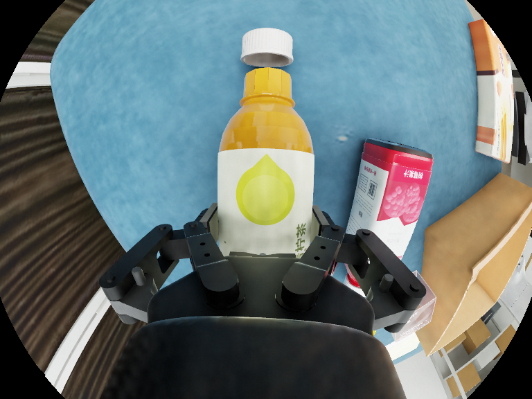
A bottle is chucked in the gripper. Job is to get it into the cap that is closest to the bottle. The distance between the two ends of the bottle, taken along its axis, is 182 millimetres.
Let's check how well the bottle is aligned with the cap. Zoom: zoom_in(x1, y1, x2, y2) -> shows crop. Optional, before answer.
zoom_in(120, 0, 400, 280)
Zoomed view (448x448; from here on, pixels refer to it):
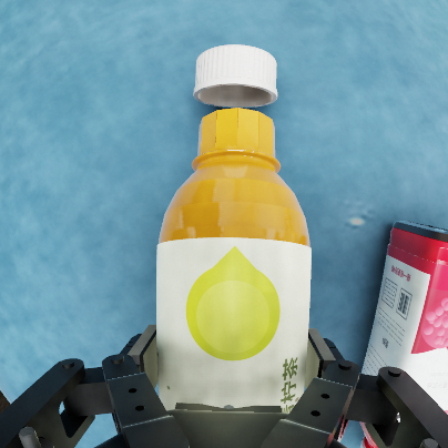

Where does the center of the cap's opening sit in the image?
x=235, y=97

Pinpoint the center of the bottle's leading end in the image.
x=237, y=126

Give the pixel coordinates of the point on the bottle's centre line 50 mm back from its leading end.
x=234, y=226

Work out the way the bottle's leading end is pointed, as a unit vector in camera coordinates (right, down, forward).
[0.02, -0.99, -0.13]

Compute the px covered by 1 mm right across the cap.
2.0

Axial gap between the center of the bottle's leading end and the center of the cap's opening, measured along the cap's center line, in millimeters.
17.6 mm

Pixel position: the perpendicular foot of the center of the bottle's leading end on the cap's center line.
x=234, y=129

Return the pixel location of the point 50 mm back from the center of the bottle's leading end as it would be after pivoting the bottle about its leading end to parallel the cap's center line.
x=234, y=227

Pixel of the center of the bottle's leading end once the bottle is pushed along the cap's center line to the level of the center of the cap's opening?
x=238, y=93

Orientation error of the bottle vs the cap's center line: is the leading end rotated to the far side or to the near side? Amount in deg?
far side, 15°

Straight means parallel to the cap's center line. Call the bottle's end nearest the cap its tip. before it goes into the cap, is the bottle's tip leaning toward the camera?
no

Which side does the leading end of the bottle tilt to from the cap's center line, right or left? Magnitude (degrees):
0°

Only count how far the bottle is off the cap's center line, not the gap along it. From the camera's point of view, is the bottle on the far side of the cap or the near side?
The near side

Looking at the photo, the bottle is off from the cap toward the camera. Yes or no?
Yes
